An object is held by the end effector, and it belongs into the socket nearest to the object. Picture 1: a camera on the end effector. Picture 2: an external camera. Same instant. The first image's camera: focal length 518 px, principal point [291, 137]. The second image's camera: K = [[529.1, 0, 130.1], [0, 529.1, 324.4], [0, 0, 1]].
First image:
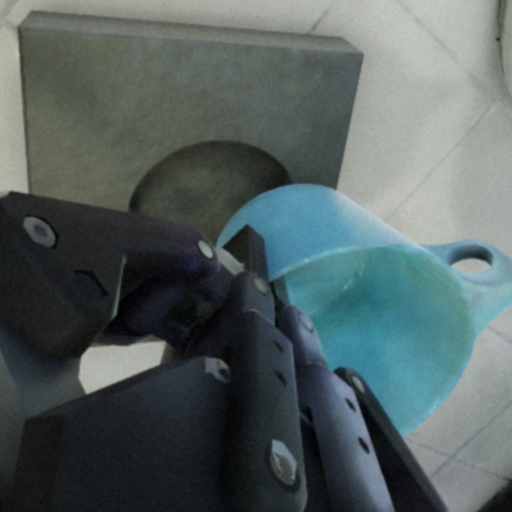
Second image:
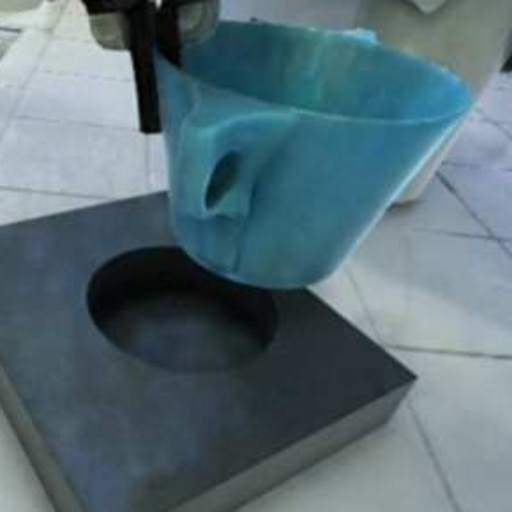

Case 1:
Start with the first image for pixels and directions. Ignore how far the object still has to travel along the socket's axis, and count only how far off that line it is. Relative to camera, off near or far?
Far
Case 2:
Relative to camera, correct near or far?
Near
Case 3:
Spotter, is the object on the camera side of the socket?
No
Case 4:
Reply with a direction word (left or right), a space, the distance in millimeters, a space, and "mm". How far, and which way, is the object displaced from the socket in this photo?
right 27.0 mm
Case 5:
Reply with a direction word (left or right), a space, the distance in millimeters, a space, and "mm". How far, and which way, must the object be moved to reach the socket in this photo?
left 27.0 mm
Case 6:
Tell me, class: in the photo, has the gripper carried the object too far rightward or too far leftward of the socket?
It has carried it too far rightward.
